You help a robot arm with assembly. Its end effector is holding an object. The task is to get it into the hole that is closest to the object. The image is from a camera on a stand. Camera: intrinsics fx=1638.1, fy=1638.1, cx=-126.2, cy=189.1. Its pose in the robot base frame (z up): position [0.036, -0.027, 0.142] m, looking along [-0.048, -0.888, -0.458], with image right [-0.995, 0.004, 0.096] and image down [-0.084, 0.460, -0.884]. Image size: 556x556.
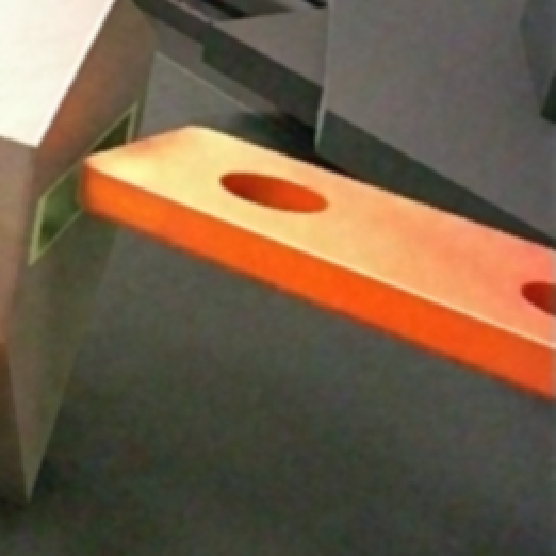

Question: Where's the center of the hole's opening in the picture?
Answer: (86, 179)

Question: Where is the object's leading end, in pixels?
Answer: (132, 161)

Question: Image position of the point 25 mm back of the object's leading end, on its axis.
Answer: (318, 232)

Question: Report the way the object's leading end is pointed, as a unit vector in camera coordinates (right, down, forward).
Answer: [-0.76, -0.33, 0.56]

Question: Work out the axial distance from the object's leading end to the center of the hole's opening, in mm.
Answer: 6

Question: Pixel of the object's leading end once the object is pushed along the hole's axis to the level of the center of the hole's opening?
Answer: (89, 148)

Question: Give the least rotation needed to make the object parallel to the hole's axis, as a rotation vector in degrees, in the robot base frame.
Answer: [-1, -2, 14]

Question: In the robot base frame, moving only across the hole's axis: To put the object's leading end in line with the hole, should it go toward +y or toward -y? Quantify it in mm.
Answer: 1 mm -y

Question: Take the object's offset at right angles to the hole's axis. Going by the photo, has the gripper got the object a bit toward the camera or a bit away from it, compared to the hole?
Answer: A bit toward the camera, 3 mm.

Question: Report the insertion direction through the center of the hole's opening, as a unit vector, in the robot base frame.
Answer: [0.89, -0.45, 0.00]

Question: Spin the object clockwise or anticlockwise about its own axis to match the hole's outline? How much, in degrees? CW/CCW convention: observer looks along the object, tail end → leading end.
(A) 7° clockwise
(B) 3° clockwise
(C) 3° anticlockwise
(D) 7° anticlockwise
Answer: D

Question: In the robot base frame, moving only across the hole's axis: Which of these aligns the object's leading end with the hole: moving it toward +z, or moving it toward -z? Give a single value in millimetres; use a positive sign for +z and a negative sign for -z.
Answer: -5

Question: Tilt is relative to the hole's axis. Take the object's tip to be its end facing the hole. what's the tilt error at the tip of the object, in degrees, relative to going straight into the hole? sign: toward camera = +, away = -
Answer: -13°

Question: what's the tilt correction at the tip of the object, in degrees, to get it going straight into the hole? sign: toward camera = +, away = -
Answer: +13°

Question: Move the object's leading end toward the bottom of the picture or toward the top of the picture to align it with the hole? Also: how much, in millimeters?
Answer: 4 mm down

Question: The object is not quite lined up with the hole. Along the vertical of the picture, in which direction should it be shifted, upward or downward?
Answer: Downward
